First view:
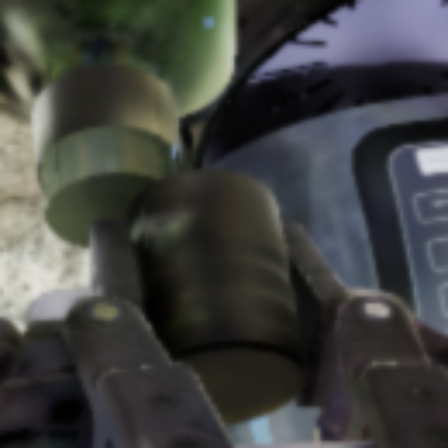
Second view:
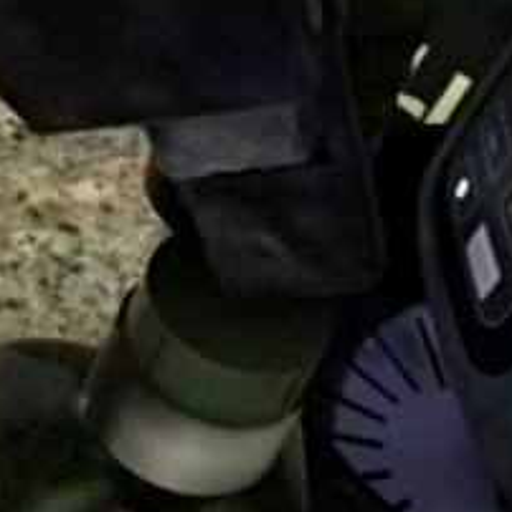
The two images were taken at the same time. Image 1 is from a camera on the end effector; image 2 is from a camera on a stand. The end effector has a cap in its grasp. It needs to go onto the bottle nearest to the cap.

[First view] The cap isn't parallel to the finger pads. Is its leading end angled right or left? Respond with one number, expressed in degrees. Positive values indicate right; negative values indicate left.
0
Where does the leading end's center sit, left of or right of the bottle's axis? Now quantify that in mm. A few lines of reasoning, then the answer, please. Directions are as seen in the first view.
Leading end at (200, 221), bottle at (113, 213)
Gap along the axis ≈ 4.5 mm
Pushed straight on, it lands at (198, 203)
Its miss has a component of 85.8 px right
Scale that way ≈ 4.98 px/mm
Offset = 85.8 / 4.98 = 17.2 mm
Answer: Right, 17.2 mm
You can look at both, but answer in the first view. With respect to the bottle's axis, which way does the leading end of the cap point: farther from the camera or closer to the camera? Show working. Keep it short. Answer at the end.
Leading end at (200, 221)
30 mm back along its center line: (217, 354)
If it were straight, that would be at (218, 360)
The difference has a component of 6.1 px closer to the camera
At about 2.3 px/mm, that's 6.1 / 2.3 = 2.7 mm
Its back end leans asin(2.7 / 30) = 5° that way, so its leading end points farther from the camera
Answer: Farther
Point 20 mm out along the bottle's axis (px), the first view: (119, 301)
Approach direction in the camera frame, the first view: [-0.01, -0.84, 0.54]
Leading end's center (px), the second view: (245, 192)
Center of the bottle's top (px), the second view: (240, 295)
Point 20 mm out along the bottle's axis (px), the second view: (292, 191)
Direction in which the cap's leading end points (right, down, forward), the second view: [-0.20, 0.70, 0.69]
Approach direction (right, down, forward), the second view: [-0.29, 0.69, 0.67]
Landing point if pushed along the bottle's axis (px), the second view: (236, 213)
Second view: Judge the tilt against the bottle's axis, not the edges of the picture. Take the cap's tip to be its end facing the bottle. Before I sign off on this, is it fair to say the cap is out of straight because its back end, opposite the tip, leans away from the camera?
No
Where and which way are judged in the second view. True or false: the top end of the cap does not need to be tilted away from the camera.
False
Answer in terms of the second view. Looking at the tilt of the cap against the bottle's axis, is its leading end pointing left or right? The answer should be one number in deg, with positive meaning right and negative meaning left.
5
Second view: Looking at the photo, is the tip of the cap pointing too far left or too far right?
It's pointing too far right.
